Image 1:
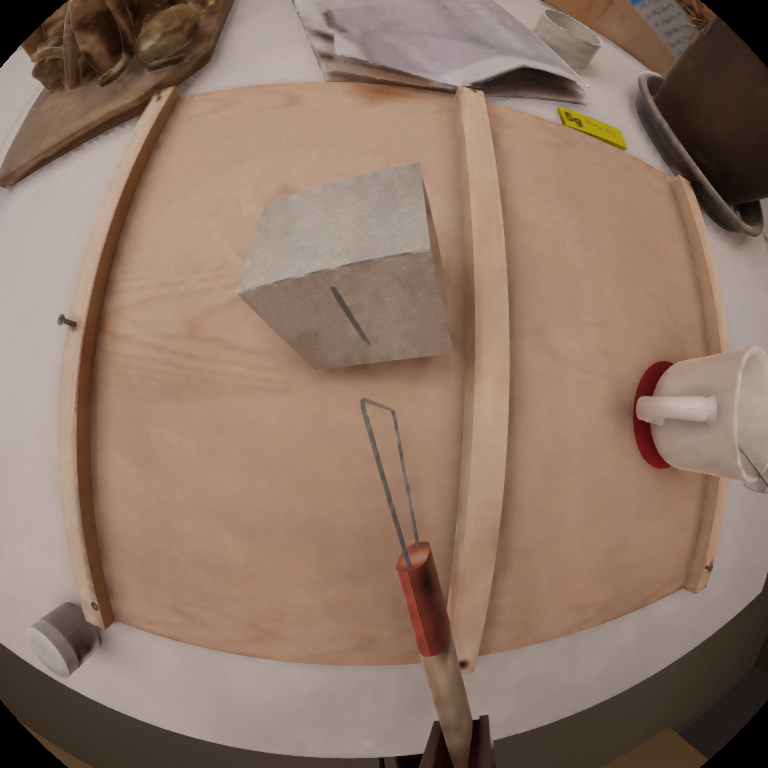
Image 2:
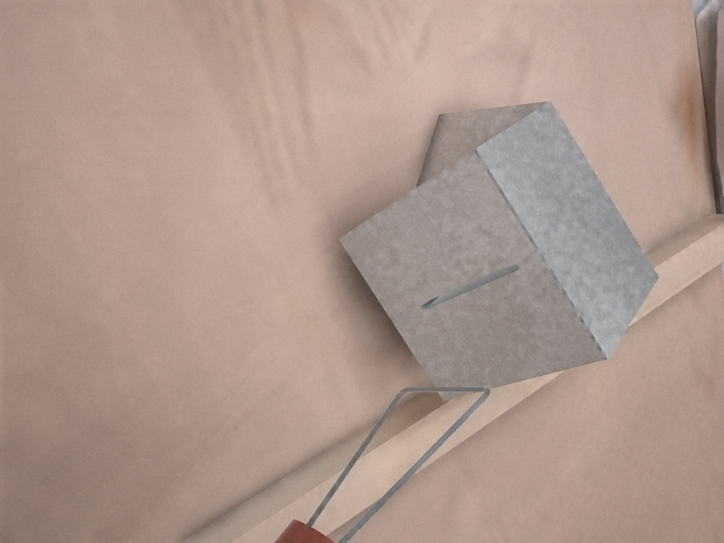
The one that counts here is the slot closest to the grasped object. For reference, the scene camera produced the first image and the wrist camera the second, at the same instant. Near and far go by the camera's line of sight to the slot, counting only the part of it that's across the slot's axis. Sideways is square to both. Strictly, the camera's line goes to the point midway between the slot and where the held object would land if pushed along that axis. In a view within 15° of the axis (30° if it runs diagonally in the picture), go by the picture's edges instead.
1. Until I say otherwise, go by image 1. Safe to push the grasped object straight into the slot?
Not yet. Tilt the grasped object's rear end 14.3° to the left and 10.7° nearer to the camera, pivoting on its leading end. Shift the grasped object 10 mm to the left and 12 mm further from the camera. Then guide it straight in.
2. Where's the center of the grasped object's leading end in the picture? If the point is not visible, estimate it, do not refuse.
x=379, y=403
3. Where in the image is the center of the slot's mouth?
x=352, y=320
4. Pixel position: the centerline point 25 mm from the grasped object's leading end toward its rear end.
x=398, y=483
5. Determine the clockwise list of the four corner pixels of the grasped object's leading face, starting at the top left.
x=358, y=396, x=363, y=395, x=393, y=407, x=390, y=408
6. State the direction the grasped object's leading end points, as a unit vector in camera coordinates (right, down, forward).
[-0.23, -0.95, 0.20]
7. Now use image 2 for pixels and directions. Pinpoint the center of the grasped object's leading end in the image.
x=443, y=387
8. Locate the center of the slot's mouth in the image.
x=465, y=288
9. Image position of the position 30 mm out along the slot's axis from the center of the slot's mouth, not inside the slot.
x=413, y=337
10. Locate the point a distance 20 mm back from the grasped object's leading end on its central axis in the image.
x=398, y=445
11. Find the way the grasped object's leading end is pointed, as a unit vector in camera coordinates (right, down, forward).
[0.62, -0.64, 0.44]
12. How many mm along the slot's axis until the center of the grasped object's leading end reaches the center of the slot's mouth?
38 mm
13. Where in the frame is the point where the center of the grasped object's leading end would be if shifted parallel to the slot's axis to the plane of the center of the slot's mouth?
x=507, y=317
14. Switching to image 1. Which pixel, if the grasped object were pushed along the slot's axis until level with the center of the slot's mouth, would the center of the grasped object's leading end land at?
x=380, y=302
